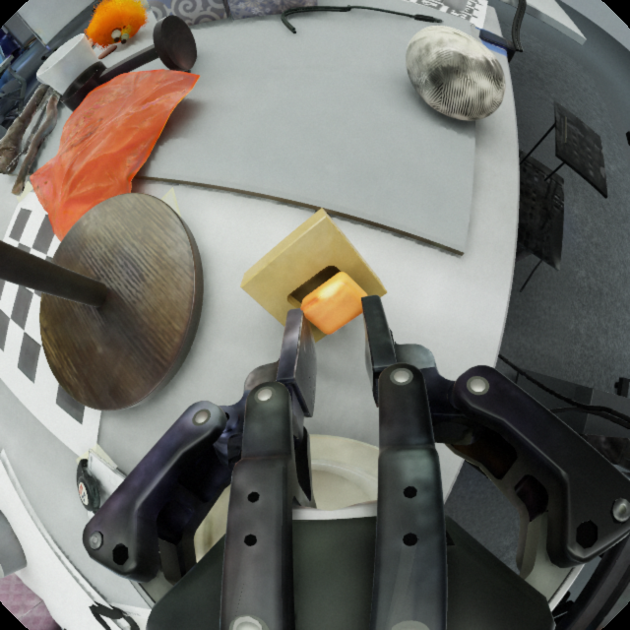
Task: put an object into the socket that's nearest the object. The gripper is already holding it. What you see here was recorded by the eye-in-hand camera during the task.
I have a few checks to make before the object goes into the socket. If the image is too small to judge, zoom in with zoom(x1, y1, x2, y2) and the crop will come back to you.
zoom(270, 230, 420, 380)
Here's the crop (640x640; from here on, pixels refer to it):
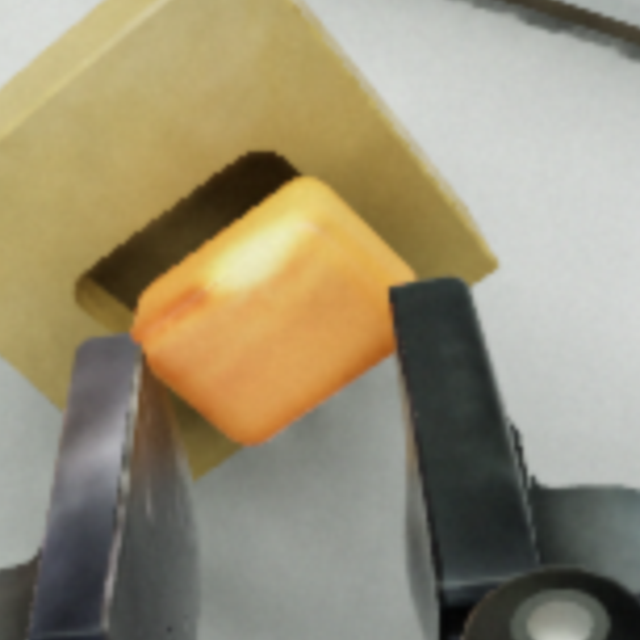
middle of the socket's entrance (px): x=229, y=277
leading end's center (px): x=274, y=283
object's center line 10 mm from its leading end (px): x=280, y=326
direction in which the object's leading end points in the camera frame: [0.01, -0.43, 0.90]
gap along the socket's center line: 3.1 mm
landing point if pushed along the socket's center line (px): x=270, y=267
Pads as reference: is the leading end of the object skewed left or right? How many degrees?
4° left
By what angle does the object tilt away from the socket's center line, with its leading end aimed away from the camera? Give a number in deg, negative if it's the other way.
9
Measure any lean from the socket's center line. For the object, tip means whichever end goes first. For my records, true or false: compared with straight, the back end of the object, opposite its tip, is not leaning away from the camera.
True
